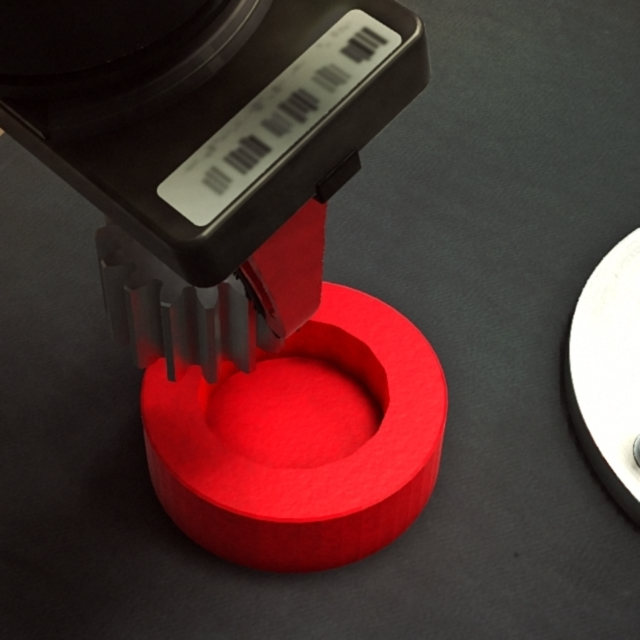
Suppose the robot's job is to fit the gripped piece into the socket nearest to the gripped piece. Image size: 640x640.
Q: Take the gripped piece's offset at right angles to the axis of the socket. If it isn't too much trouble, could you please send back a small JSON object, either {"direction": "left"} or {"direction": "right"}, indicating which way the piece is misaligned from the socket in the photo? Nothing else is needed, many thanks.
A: {"direction": "left"}
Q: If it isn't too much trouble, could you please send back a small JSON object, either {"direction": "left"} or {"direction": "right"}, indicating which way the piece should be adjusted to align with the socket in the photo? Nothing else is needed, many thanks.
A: {"direction": "right"}
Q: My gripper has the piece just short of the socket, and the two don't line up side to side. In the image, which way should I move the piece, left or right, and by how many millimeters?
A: Right, 20.4 mm
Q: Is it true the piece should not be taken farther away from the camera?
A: Yes
